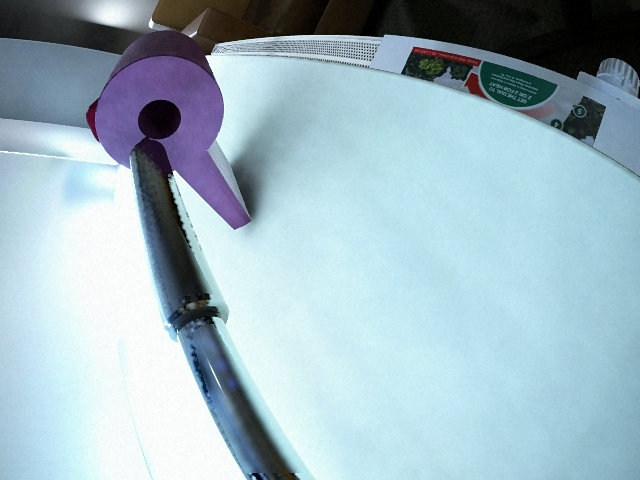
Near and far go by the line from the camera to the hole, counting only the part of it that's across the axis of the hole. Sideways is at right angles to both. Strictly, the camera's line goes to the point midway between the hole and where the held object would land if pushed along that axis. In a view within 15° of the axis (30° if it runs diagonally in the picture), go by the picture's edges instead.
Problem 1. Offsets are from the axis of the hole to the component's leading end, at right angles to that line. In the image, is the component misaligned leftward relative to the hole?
Yes

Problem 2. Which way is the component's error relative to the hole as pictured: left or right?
Left

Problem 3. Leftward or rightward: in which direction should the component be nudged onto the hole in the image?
Rightward

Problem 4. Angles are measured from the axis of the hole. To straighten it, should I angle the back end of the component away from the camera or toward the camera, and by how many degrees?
Away from the camera, 6.1 degrees

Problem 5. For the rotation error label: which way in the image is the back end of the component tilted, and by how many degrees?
Right, 6.0°

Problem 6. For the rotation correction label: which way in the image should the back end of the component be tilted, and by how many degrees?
Left, 6.0°
